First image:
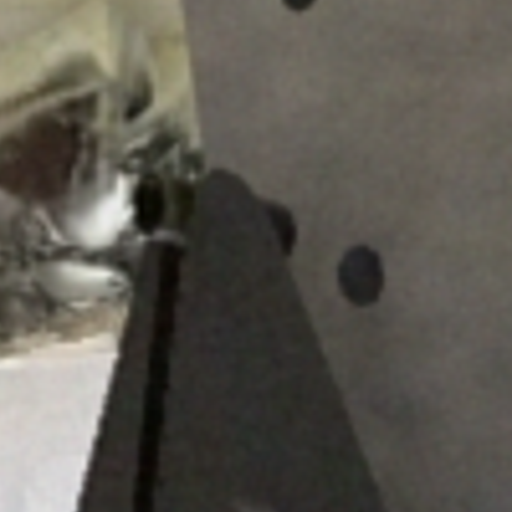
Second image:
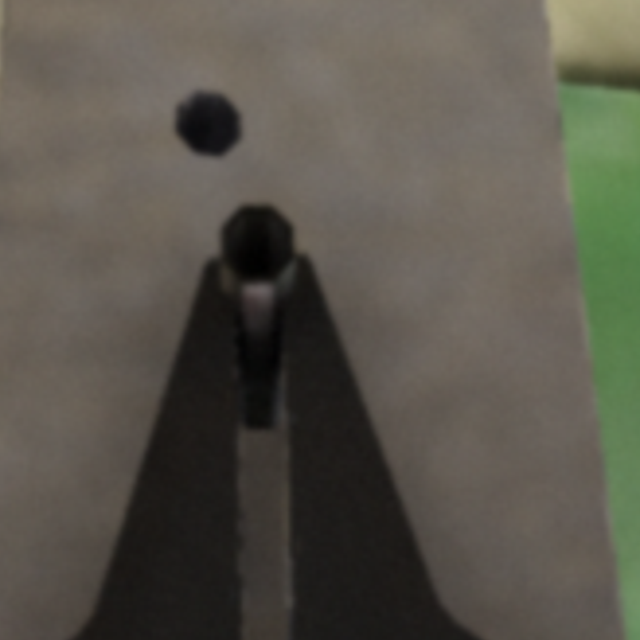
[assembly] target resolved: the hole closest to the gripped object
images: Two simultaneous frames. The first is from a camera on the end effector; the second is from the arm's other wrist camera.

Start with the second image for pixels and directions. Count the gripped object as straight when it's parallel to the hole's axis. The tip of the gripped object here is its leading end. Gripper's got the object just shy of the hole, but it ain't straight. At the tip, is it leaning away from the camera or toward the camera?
Away
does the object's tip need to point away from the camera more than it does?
no
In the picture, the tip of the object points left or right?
right
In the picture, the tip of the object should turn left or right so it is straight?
left
